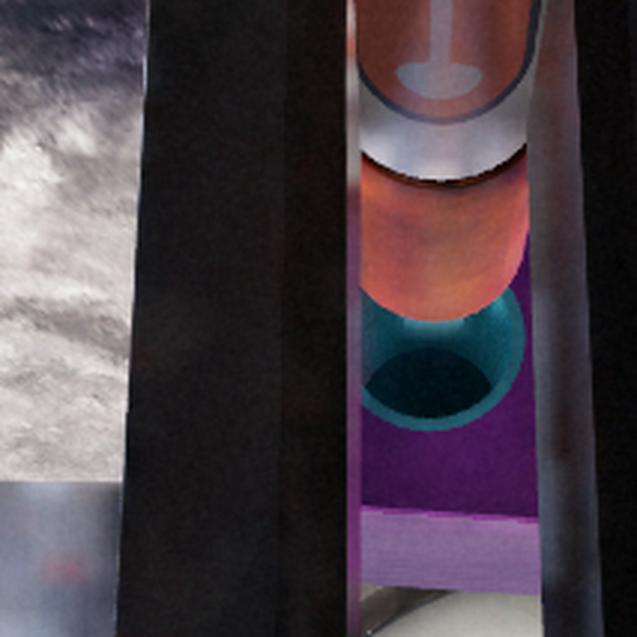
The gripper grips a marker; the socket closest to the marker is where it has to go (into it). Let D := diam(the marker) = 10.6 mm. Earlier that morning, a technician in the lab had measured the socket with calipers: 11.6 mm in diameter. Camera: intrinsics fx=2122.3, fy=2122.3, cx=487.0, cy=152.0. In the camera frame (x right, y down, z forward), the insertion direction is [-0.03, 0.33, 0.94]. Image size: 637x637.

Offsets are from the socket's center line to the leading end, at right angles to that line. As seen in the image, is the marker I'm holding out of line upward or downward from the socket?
downward

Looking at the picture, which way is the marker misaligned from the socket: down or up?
Down

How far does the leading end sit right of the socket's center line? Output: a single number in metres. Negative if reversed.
0.0002

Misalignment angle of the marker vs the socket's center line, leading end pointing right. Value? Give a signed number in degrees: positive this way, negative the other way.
0

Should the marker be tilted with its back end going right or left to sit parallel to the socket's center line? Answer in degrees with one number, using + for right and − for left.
0

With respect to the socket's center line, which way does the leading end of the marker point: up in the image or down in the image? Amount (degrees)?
down, 1 deg
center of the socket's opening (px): (429,336)
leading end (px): (434,235)
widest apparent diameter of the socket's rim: 166 px
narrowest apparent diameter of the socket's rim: 160 px
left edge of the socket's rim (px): (346,336)
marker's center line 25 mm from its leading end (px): (440,66)
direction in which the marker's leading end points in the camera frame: [-0.03, 0.34, 0.94]

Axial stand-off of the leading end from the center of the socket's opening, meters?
Unclear when looking along the axis: roughly 0.0250 to 0.0410 m. A look from the side would settle it.
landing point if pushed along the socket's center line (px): (432,365)
